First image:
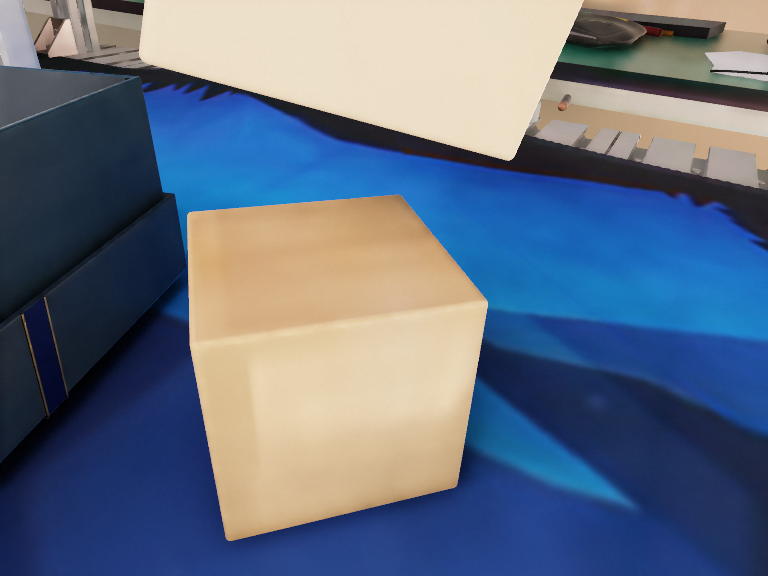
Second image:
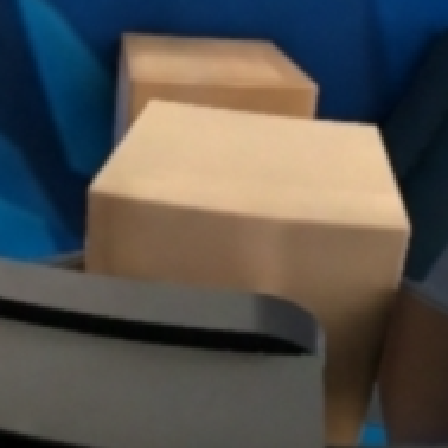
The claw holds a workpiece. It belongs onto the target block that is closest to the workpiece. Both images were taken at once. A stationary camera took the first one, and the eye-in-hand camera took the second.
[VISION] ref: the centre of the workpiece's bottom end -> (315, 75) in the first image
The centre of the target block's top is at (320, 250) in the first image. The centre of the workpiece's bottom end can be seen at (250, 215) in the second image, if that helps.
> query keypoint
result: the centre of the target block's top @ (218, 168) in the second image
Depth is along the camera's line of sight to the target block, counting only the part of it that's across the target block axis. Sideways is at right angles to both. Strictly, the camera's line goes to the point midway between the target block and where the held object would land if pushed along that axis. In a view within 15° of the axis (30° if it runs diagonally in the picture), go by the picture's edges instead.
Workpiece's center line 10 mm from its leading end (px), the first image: (329, 20)
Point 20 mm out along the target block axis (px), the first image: (318, 169)
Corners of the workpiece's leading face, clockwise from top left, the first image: (157, 5), (403, 81), (514, 163), (137, 62)
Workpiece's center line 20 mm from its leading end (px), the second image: (245, 250)
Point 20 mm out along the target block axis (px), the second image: (231, 195)
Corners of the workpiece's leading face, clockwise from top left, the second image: (150, 98), (377, 124), (343, 315), (136, 289)
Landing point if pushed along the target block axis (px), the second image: (222, 158)
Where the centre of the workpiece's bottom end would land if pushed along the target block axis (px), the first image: (320, 258)

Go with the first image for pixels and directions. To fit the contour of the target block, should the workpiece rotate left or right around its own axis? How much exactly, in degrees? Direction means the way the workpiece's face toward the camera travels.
Right, 0.5°

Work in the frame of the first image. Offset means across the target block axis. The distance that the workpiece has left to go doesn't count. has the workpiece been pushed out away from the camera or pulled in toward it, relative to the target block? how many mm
pulled in toward the camera, 4 mm

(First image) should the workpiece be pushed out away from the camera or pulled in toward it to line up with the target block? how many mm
pushed out away from the camera, 4 mm

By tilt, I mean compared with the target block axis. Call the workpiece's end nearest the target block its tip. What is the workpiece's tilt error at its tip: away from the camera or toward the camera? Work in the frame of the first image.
The tip is off by 2.7° toward the camera.

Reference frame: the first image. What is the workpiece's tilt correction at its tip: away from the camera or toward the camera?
The tip needs 2.7° away from the camera.

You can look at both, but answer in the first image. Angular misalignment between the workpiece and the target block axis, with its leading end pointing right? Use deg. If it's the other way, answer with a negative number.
-16.5

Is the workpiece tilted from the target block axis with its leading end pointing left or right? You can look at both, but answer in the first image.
Left

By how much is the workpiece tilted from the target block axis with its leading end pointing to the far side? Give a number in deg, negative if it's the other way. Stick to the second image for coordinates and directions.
8.5

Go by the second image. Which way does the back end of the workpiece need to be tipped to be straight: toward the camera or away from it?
The back end needs to be tipped away from the camera.
